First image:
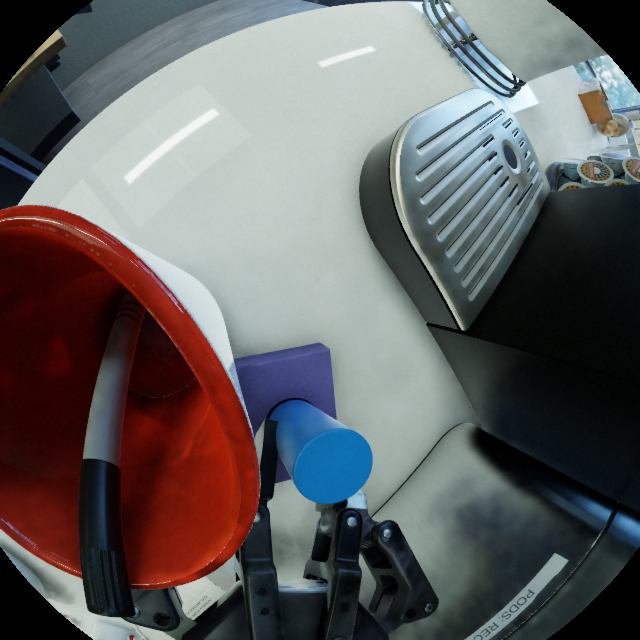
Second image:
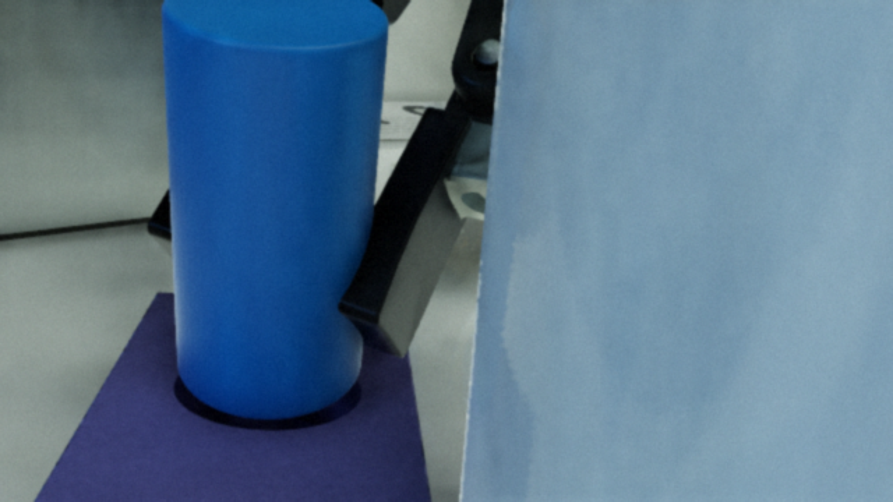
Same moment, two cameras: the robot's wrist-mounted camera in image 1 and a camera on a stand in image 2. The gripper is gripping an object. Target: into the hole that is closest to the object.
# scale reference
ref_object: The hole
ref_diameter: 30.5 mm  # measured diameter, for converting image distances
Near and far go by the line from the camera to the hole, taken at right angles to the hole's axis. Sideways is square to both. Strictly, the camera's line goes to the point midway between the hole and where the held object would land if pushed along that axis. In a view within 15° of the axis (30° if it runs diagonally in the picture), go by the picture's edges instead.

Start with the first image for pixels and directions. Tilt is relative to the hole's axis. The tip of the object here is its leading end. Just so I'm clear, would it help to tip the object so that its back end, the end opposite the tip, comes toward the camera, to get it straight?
No
